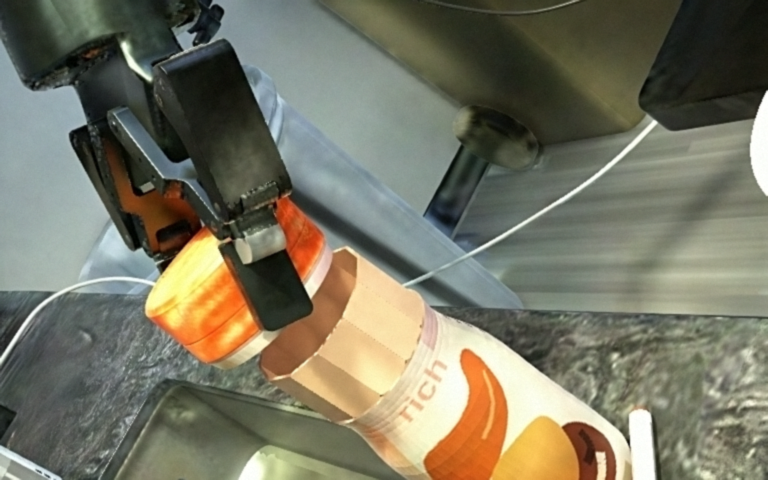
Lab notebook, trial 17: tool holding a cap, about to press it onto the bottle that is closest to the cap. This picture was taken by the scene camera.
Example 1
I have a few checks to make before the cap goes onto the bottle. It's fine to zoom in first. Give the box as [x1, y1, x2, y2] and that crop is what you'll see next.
[130, 140, 440, 450]
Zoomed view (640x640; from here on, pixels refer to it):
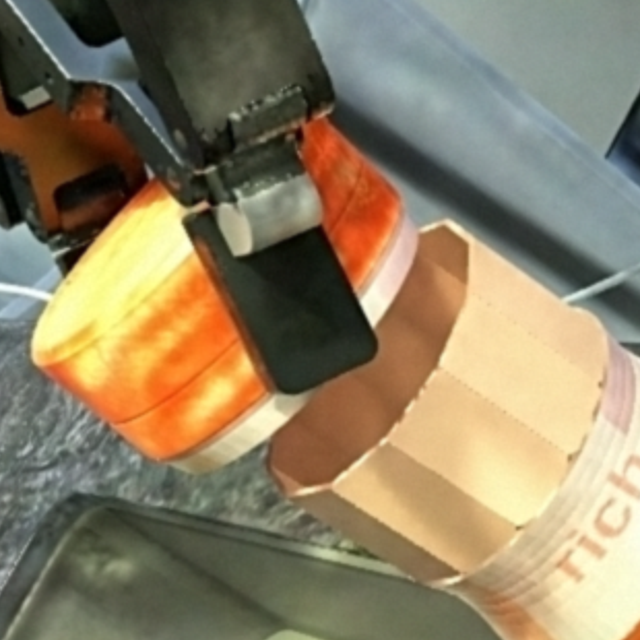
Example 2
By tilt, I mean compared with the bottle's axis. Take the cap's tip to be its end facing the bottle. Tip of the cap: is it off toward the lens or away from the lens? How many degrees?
Toward the lens, 5.7°
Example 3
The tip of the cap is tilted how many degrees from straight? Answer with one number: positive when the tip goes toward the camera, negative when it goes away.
+5.7°
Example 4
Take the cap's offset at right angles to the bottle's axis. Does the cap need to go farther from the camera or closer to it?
Closer to the camera, by 2 mm.
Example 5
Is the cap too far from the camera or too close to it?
Too far from the camera, by 2 mm.
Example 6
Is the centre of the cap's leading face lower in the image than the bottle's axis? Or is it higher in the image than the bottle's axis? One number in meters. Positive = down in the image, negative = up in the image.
0.006
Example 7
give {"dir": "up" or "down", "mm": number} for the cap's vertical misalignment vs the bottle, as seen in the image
{"dir": "down", "mm": 6}
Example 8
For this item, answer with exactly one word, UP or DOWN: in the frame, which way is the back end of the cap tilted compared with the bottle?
UP
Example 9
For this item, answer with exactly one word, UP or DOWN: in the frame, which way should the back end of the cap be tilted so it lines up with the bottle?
DOWN
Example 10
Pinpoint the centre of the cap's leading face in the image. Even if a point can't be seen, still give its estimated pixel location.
(298, 345)
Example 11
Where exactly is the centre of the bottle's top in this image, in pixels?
(368, 355)
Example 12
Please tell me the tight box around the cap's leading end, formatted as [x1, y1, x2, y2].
[180, 220, 419, 475]
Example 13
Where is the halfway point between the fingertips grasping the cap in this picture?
(264, 417)
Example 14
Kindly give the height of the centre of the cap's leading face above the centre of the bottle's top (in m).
0.013 m
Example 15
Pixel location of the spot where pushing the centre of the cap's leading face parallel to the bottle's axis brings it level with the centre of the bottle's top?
(348, 378)
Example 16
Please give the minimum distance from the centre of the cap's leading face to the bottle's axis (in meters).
0.006 m
